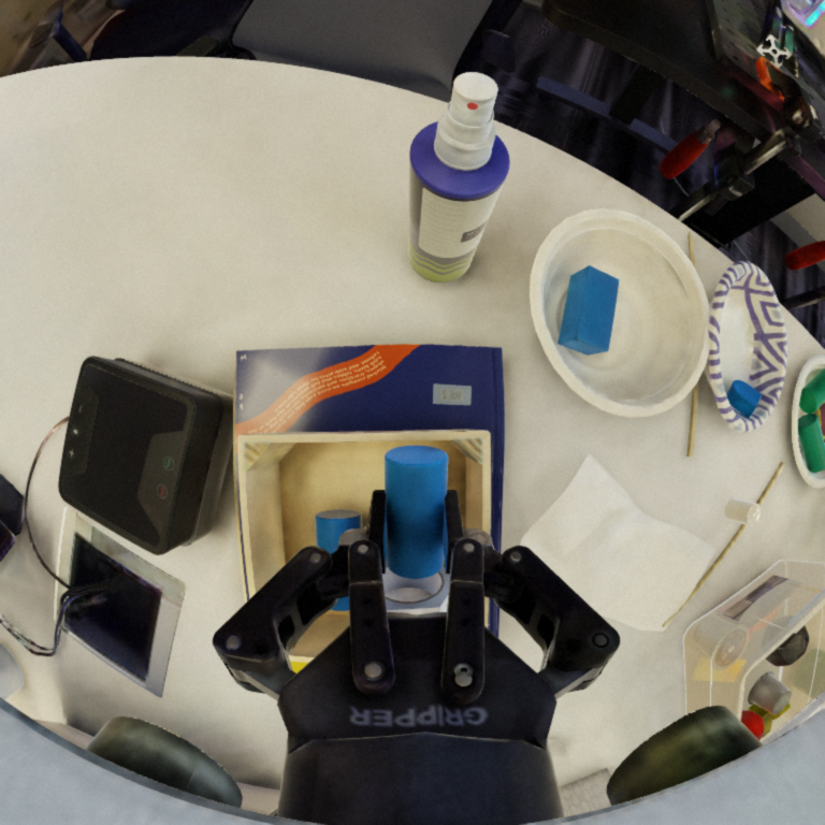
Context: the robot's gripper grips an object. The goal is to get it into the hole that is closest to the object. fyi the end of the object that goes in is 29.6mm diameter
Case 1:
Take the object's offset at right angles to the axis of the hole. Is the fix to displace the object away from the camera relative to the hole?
No

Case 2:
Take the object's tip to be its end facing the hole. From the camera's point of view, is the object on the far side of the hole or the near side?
The far side

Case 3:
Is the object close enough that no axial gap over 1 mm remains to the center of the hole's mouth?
No

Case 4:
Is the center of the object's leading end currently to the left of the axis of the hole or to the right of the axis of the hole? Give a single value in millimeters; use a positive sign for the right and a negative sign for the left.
3.5

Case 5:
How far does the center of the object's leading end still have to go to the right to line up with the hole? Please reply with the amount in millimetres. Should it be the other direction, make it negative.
-3.5
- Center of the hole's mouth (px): (408,580)
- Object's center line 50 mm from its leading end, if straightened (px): (414,474)
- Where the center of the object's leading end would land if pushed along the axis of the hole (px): (414,576)
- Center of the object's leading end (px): (414,563)
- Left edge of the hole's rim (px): (374,580)
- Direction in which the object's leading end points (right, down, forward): [-0.01, 0.97, 0.22]
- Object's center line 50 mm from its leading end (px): (416,474)
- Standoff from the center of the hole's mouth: 8.7 mm
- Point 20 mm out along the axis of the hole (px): (408,549)
